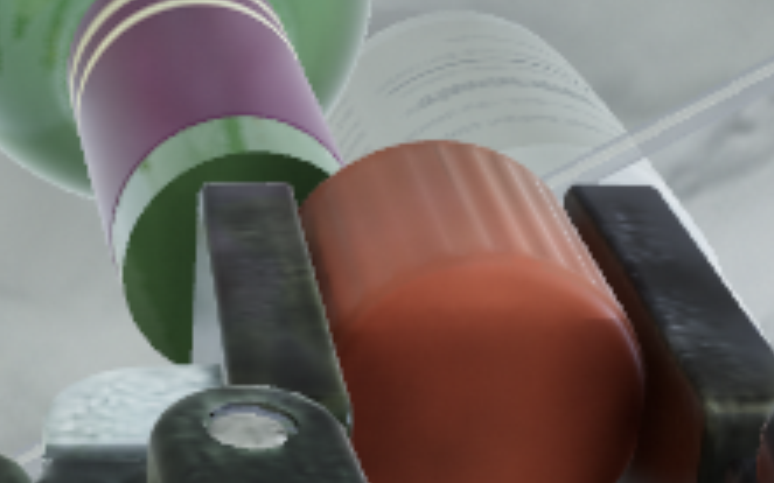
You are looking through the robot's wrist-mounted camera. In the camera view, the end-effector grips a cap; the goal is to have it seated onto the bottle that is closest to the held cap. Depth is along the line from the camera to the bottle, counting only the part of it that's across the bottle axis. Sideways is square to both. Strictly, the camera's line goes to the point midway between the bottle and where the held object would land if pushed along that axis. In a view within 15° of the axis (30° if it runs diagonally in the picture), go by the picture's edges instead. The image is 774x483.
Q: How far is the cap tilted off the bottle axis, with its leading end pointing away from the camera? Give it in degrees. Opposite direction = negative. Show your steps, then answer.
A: If it were straight, the cap would be seen about 29° from end-on
It's seen about 27° from end-on
Its tail end leans 29 - 27 = 2° closer to the camera, so its leading end points farther from the camera
Answer: 2
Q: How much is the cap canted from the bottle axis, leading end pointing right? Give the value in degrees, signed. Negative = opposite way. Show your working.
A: Leading end at [424, 282]
20 mm back along its center line: [473, 405]
If it were straight, that would be at [488, 407]
The difference has a component of 13.5 px left
At about 14.69 px/mm, that's 13.5 / 14.69 = 0.9 mm
Its tail end leans asin(0.9 / 20) = 3° that way, so its leading end points right
Answer: 3
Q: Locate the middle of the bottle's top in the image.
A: [248, 269]
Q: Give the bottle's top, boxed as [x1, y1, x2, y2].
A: [121, 151, 374, 382]
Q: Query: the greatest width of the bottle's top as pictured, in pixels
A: 257 px
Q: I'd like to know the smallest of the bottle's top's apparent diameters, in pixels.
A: 227 px
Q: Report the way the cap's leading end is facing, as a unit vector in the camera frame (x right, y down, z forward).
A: [-0.01, -0.39, 0.92]
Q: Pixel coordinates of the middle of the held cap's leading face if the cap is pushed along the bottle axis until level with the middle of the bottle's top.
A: [401, 238]
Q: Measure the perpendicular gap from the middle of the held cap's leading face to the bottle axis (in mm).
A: 12.6 mm
